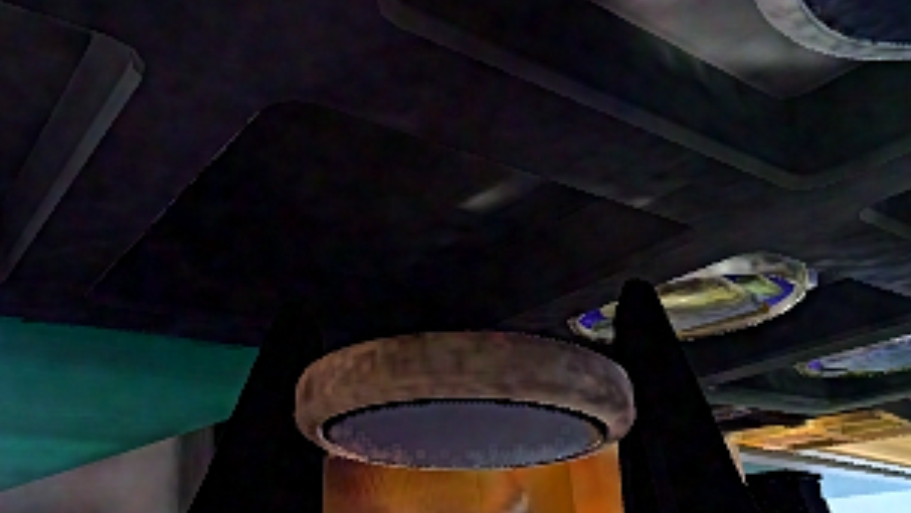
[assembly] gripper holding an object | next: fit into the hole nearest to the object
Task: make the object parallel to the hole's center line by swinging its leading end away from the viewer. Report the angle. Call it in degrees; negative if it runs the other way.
-4
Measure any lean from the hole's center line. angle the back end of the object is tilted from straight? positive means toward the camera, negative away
+4°
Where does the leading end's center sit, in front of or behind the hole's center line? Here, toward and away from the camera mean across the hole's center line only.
Behind
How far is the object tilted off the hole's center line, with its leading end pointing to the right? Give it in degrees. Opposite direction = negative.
+5
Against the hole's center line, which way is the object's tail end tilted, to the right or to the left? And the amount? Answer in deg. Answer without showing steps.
Left, 5°
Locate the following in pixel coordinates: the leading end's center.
(461, 380)
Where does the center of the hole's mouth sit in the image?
(382, 268)
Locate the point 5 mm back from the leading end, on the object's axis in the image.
(461, 415)
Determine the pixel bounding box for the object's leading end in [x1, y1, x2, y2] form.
[300, 321, 626, 422]
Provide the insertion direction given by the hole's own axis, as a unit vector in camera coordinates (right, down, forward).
[-0.06, -0.94, 0.33]
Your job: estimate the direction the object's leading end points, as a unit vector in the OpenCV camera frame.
[0.02, -0.92, 0.40]
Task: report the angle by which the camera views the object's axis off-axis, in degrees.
72°
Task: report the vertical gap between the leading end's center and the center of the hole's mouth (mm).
16 mm
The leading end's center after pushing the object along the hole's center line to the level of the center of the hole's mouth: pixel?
(451, 273)
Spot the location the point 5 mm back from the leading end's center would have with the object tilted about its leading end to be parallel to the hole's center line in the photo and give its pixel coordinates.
(464, 416)
